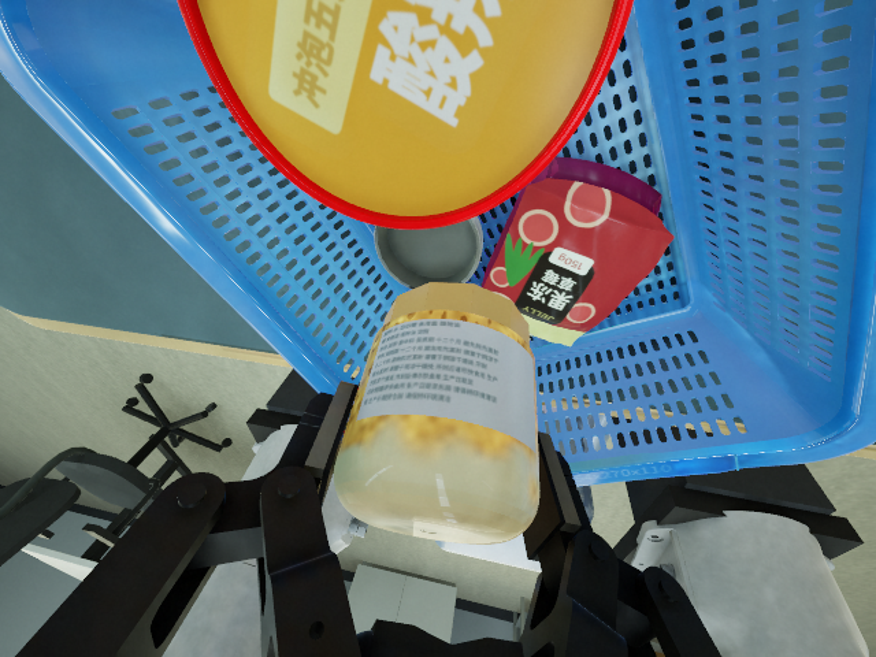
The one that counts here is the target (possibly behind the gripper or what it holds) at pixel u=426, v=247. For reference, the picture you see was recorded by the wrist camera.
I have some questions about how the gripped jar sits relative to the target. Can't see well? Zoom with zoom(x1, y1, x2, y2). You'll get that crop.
zoom(240, 50, 780, 590)
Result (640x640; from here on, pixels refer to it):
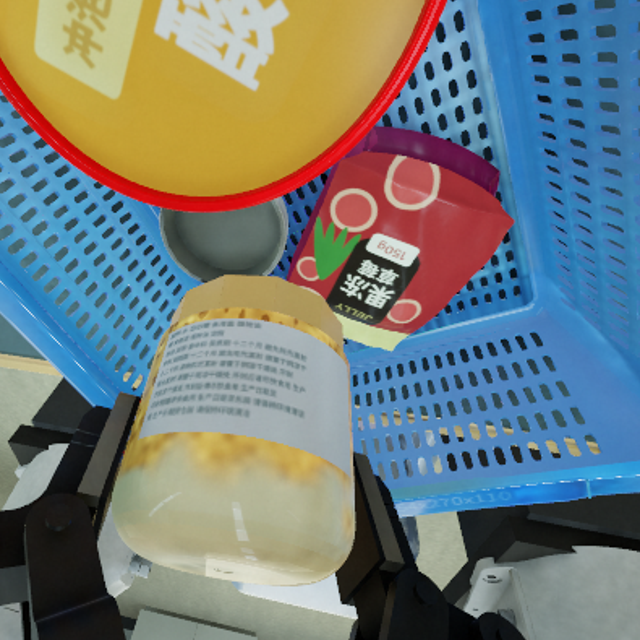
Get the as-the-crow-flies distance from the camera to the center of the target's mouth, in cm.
22.3 cm
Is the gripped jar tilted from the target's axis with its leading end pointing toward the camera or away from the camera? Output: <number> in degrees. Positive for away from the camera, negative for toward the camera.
-13
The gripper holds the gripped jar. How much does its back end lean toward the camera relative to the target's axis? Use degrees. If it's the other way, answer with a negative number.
-13
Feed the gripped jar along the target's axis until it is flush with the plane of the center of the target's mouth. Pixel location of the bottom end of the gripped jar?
(279, 241)
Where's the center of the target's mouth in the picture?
(221, 233)
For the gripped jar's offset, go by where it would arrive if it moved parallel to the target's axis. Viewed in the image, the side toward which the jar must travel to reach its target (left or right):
Left
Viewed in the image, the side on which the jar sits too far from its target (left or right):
Right
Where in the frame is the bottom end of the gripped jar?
(256, 334)
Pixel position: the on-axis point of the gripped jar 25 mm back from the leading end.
(247, 393)
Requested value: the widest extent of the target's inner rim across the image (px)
122 px
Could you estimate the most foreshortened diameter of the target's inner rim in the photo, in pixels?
108 px
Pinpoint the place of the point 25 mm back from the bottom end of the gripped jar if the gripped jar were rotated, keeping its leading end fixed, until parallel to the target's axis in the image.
(244, 381)
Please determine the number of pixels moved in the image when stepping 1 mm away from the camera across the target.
1.7
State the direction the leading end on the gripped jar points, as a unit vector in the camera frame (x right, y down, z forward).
[0.14, -0.79, 0.60]
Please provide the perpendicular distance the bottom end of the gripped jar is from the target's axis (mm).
31.6 mm
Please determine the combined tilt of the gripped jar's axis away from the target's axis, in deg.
15°
